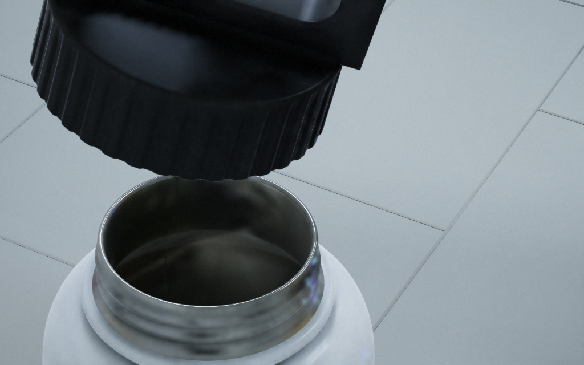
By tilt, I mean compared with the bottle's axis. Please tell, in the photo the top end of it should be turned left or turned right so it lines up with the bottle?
left

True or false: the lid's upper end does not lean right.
false

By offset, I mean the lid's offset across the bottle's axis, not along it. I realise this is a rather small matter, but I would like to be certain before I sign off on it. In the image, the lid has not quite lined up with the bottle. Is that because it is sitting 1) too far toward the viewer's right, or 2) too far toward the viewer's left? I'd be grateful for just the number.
2

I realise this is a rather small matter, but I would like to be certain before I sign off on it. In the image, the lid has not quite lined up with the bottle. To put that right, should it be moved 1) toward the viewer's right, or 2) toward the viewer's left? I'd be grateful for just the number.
1

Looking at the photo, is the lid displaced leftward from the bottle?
Yes

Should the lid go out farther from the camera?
Yes

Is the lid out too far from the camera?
No

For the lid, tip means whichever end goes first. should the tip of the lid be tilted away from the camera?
no

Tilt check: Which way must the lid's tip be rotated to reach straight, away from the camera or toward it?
The tip must be rotated 2.2° toward the camera.

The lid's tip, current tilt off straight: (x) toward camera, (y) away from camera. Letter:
y
